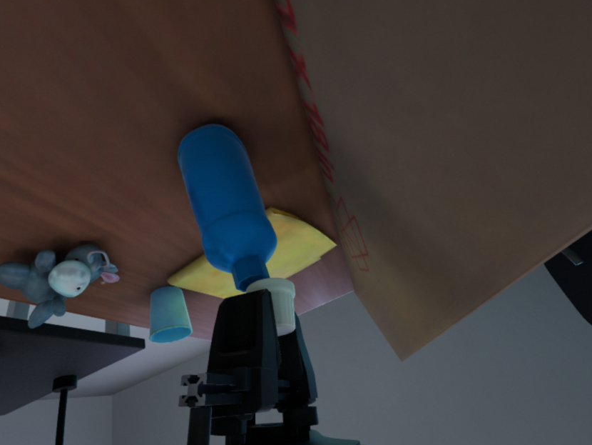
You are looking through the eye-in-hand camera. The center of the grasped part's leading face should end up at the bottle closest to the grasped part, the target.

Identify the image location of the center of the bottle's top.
(253, 283)
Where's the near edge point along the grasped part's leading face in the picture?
(267, 277)
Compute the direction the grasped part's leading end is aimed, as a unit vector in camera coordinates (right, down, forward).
[-0.11, -0.87, 0.49]
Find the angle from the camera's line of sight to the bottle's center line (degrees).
63 degrees
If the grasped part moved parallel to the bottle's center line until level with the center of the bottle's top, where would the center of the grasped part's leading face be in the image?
(264, 272)
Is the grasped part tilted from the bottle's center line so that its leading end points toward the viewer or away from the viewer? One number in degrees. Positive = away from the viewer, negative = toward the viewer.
0
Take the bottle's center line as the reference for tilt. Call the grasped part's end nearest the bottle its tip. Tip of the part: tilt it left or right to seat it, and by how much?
Left by 11°
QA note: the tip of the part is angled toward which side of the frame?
Right
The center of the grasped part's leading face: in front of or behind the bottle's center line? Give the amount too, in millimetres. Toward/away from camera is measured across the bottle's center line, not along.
in front, 8.2 mm
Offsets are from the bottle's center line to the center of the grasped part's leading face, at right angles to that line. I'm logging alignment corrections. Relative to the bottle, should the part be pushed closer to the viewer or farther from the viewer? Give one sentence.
It should be pushed farther from the viewer.
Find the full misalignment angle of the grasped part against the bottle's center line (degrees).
11 degrees
